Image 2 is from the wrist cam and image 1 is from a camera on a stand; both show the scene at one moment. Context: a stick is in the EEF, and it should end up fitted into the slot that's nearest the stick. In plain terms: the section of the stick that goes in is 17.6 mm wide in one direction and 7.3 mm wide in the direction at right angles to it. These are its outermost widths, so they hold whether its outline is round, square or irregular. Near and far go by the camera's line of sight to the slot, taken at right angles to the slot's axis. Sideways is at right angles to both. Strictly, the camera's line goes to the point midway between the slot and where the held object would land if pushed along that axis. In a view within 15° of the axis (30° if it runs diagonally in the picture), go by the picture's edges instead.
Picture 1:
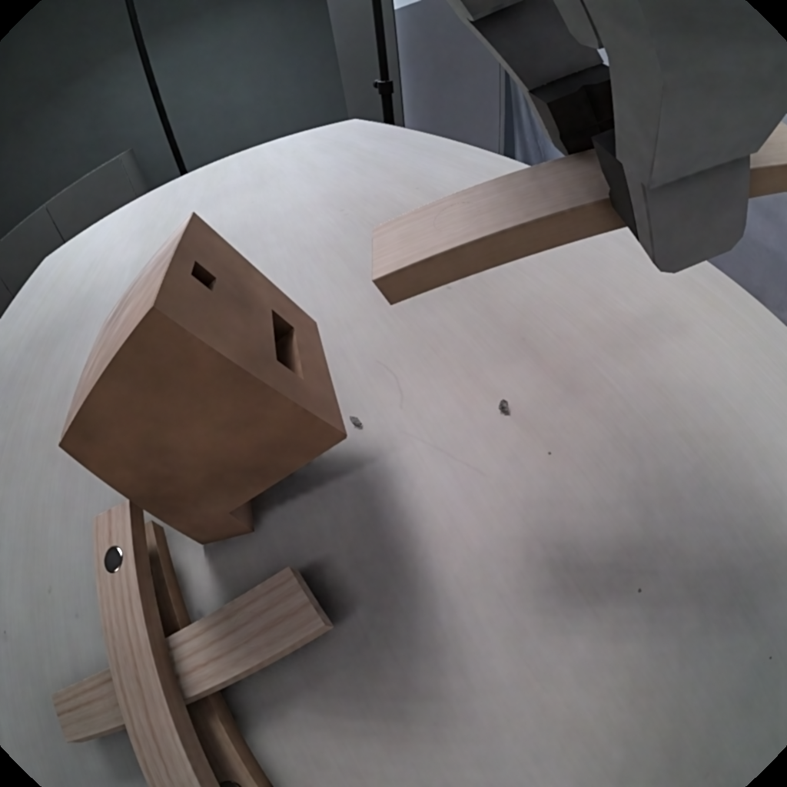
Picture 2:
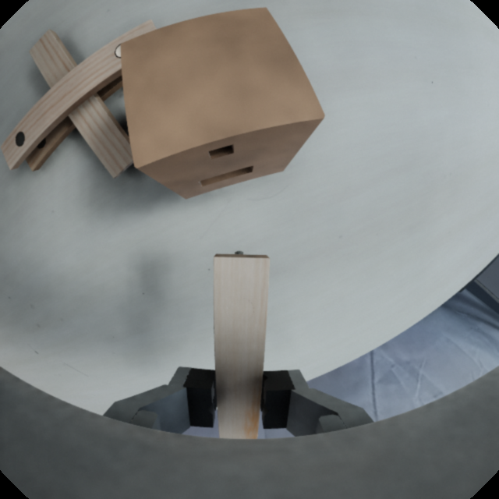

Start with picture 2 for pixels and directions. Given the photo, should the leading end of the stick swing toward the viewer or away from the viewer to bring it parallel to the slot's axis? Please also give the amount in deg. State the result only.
away, 2°
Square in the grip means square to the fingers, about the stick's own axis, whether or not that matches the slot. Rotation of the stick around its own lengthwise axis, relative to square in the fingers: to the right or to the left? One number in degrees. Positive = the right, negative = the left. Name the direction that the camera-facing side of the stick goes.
1
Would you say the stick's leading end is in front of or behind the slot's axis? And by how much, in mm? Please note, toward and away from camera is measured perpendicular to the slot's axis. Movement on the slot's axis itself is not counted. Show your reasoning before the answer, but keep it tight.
Picture 2: leading end at [241, 255], slot at [226, 176]
Picture 1: leading end at [380, 264], slot at [286, 342]
Let g be the gap along the axis, d the offset away from picture 2's camera, and s the offset to the right in picture 2
s ≈ -2.6 mm
In picture 2 it looks 25.4 mm out along the axis: 0.97 g + 0.25 d = 25.4
In picture 1 it looks -1.1 mm across the axis (down is positive): 0.84 d - 0.55 s = -1.1
Solving: g = 27.0 mm, d = -3.0 mm
Answer: in front, 3.0 mm
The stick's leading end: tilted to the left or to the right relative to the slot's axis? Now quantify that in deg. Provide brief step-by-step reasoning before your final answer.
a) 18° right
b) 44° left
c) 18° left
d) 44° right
Leading end at [241, 255]
50 mm back along its center line: [238, 381]
If it were straight, that would be at [279, 378]
The difference has a component of 40.7 px to the left
At about 2.57 px/mm, that's 40.7 / 2.57 = 15.8 mm
Its back end leans asin(15.8 / 50) = 18° that way, so its leading end points to the right
Answer: a
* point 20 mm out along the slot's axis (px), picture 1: [357, 287]
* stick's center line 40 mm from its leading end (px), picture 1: [576, 194]
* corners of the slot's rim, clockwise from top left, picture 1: [271, 308], [294, 327], [304, 380], [276, 360]
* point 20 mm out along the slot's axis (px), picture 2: [243, 232]
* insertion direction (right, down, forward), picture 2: [-0.28, -0.95, -0.09]
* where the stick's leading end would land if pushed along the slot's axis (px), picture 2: [218, 176]
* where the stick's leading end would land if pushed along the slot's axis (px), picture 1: [278, 342]
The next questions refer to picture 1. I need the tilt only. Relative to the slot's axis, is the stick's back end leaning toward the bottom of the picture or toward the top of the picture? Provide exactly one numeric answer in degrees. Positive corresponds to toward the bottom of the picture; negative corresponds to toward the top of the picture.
12
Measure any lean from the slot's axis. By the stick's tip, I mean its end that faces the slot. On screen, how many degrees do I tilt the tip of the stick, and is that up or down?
12°, down
